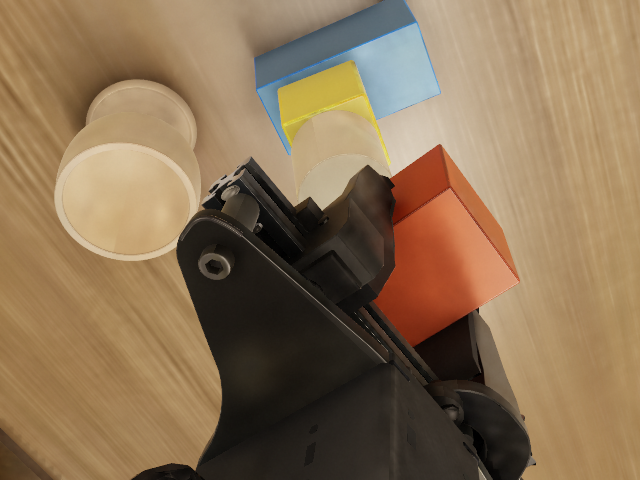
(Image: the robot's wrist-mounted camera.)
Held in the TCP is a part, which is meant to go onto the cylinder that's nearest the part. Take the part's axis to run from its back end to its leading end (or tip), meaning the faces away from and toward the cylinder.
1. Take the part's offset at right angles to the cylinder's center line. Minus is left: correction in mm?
-4.9 mm
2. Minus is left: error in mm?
4.9 mm
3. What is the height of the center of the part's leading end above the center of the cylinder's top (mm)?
29.7 mm
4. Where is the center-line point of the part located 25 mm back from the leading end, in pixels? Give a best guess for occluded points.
[378, 295]
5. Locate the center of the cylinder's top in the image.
[346, 197]
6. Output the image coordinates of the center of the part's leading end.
[377, 249]
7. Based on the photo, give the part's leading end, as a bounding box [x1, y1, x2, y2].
[257, 142, 504, 343]
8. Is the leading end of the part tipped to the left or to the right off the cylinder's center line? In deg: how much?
Right, 6.5°
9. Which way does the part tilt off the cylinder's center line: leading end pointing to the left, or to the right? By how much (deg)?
Right, 6.5°
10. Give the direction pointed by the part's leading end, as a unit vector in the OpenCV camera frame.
[0.06, -0.42, 0.90]
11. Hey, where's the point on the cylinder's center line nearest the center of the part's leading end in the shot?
[360, 255]
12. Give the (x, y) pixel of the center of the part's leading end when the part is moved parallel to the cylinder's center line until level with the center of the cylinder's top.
[362, 192]
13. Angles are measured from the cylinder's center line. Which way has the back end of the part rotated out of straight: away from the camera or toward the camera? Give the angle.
Toward the camera, 11.7°
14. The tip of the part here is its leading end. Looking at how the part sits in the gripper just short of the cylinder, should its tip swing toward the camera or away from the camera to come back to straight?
Its tip should swing 11.7° toward the camera.
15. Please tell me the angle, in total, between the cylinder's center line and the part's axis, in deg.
13.3°
